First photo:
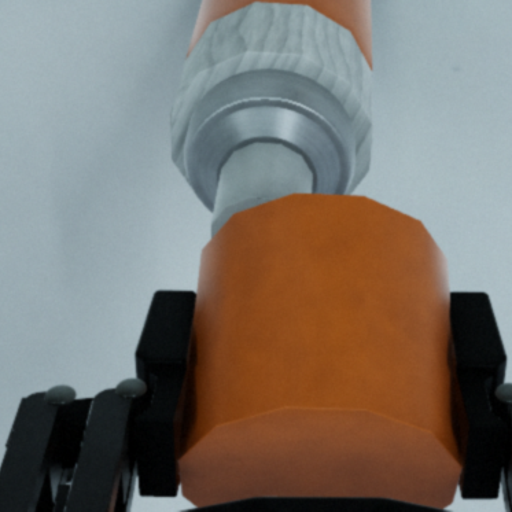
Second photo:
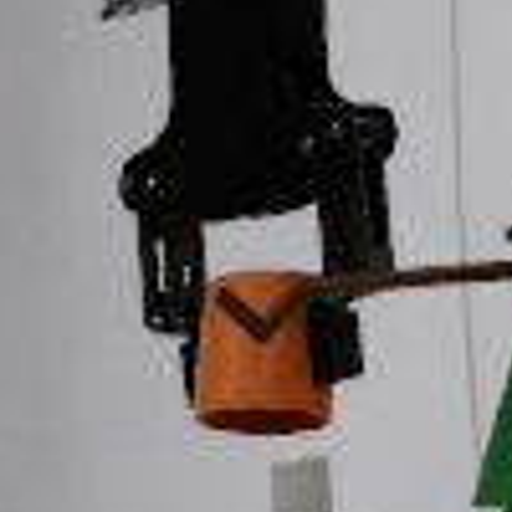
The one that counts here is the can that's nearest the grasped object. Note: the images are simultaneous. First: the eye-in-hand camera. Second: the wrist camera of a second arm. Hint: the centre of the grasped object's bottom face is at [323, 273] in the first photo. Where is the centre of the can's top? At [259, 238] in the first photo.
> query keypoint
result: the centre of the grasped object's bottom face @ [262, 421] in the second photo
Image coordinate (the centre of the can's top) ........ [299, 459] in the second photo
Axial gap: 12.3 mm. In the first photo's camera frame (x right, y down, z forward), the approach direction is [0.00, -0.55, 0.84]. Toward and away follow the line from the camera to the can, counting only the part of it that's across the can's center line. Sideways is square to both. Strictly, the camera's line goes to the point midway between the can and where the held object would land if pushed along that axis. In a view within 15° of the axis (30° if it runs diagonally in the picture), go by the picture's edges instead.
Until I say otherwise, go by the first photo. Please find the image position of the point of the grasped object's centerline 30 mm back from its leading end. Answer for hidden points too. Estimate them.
[320, 425]

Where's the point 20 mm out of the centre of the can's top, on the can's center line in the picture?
[251, 307]

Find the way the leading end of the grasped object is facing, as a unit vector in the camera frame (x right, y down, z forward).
[0.00, -0.74, 0.68]

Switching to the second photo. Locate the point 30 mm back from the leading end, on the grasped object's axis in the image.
[271, 321]

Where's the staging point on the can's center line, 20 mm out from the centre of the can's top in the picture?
[295, 390]

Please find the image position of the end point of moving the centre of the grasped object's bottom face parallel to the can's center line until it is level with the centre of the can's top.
[264, 463]

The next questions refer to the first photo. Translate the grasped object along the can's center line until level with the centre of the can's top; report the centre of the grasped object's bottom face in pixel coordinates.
[325, 232]

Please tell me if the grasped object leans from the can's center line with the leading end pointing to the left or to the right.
Left

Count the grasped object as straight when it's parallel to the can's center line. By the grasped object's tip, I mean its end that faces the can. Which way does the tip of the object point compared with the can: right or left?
Left

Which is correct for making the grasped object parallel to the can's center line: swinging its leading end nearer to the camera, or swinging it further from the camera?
Further

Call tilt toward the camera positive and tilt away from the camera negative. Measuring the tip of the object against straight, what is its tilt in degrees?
+14.3°
